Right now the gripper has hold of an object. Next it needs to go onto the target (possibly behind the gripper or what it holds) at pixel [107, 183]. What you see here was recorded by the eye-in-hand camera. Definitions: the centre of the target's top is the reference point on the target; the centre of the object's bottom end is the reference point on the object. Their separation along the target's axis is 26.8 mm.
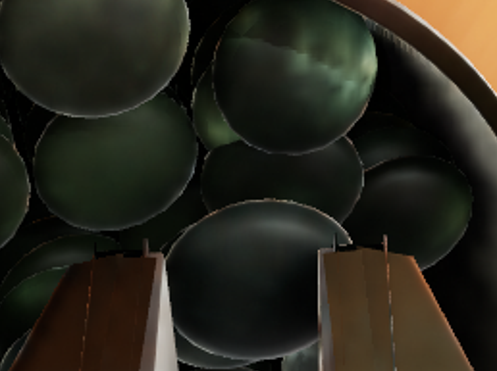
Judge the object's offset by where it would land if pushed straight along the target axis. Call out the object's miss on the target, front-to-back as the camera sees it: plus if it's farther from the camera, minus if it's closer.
-3.3 mm
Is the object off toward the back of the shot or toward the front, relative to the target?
Toward the front
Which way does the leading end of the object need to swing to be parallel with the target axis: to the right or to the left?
Left
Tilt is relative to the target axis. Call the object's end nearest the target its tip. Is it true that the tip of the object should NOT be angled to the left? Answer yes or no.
no
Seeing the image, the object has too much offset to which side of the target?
The right
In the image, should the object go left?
Yes
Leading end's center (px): x=258, y=270
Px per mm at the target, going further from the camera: 6.6
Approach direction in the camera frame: [-0.25, -0.60, 0.76]
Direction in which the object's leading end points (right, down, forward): [-0.15, -0.62, 0.77]
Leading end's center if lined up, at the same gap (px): x=141, y=328
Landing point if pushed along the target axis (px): x=210, y=131
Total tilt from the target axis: 6°
